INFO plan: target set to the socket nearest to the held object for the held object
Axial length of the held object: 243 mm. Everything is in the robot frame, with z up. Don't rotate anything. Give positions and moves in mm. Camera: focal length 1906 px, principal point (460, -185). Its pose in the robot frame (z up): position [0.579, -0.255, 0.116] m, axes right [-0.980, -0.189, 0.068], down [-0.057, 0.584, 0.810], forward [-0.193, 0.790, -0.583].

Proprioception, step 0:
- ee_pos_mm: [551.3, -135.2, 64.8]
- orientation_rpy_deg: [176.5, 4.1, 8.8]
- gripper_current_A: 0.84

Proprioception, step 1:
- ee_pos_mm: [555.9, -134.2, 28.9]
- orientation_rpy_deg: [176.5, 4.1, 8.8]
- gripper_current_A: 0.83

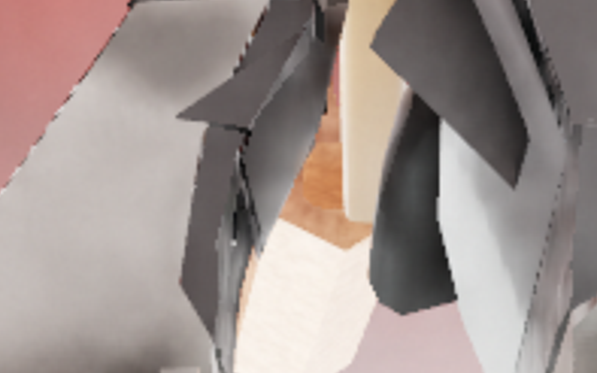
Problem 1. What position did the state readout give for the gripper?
[555.9, -134.2, 28.9]

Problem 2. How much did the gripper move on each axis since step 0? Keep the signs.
[4.6, 1.0, -35.9]

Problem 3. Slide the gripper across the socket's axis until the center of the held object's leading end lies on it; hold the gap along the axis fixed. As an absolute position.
[559.3, -134.2, 24.9]
